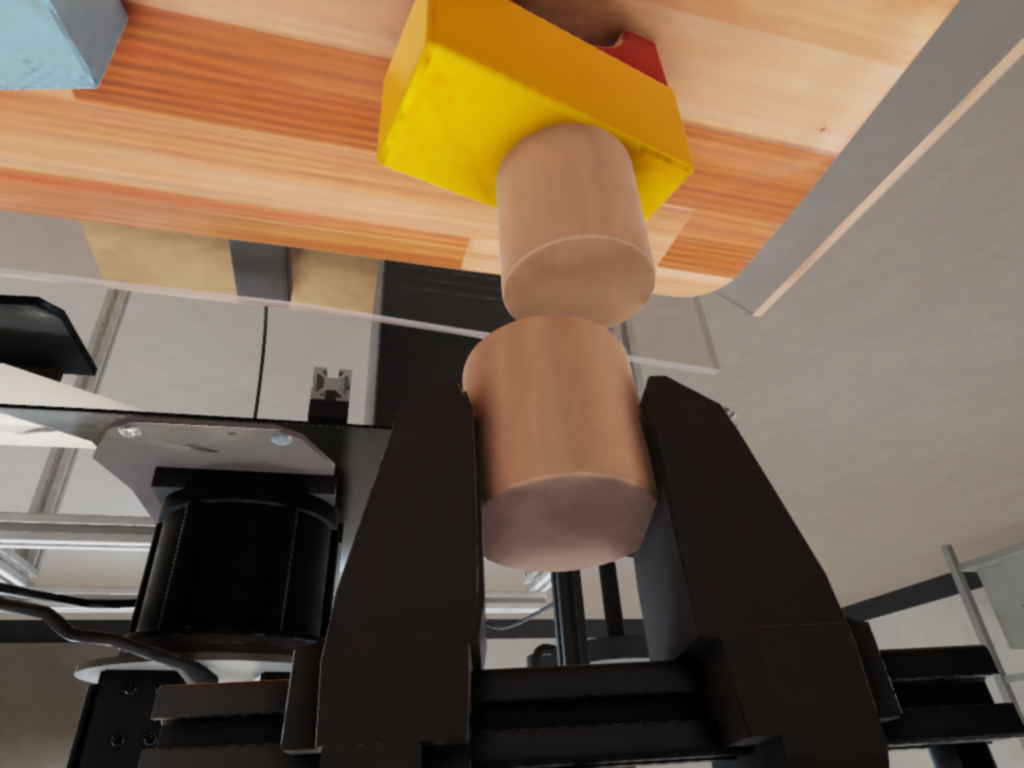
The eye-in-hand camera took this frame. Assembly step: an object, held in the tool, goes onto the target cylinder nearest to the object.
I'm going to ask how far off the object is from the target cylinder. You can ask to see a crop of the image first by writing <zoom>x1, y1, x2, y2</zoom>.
<zoom>360, 150, 850, 640</zoom>
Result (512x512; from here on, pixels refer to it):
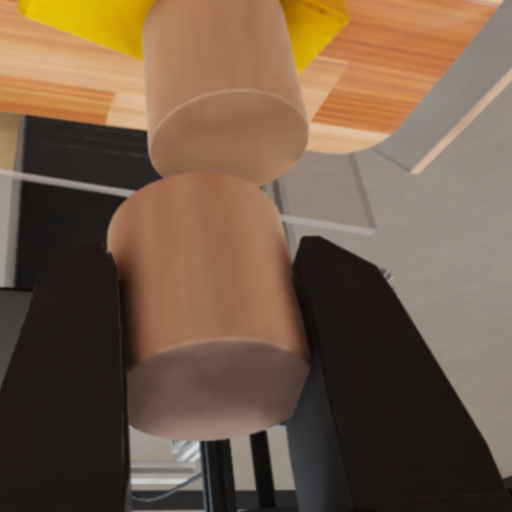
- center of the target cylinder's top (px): [229, 148]
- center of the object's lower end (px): [193, 233]
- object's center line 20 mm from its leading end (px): [206, 333]
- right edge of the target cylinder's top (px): [311, 137]
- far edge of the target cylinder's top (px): [232, 195]
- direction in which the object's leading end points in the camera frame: [-0.06, -0.75, 0.66]
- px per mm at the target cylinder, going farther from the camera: 3.6
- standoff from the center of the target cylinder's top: 15.8 mm
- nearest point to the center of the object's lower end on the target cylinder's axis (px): [239, 222]
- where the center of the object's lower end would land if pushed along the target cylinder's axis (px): [186, 159]
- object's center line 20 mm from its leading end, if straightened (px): [204, 344]
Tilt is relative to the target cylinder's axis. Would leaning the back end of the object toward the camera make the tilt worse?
Yes
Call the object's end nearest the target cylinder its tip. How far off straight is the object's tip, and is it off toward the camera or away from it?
10°, away from the camera
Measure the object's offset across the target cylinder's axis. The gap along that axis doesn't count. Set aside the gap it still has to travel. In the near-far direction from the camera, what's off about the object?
It's too far from the camera.
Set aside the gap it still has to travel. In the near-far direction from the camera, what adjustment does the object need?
Move it nearer the camera.
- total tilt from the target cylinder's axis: 10 degrees
